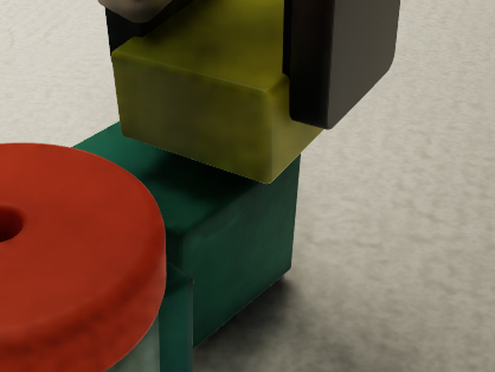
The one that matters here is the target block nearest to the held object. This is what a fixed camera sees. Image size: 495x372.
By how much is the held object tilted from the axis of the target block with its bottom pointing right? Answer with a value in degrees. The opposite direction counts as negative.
+4

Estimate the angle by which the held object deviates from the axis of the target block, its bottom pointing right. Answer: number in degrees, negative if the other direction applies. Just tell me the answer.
+4
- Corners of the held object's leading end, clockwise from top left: [119, 137], [223, 55], [366, 90], [269, 188]
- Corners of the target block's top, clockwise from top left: [36, 163], [162, 94], [304, 148], [179, 235]
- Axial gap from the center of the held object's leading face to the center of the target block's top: 9 mm

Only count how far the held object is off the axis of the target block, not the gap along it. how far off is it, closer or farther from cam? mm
closer, 1 mm

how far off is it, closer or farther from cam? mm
closer, 1 mm
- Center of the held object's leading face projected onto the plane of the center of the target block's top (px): [241, 160]
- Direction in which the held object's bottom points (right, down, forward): [0.14, 0.80, 0.58]

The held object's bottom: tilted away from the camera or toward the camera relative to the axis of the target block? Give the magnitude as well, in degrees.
Away, 3 deg

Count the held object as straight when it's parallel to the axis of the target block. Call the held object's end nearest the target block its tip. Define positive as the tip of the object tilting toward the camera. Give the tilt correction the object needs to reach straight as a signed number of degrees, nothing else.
3
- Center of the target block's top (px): [169, 155]
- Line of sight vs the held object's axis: 58 deg
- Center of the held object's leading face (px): [243, 113]

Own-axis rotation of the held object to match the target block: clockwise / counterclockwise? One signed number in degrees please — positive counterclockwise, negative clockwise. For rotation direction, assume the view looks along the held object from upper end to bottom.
-5

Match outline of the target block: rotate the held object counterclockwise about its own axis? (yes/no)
No
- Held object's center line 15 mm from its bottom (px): [240, 26]
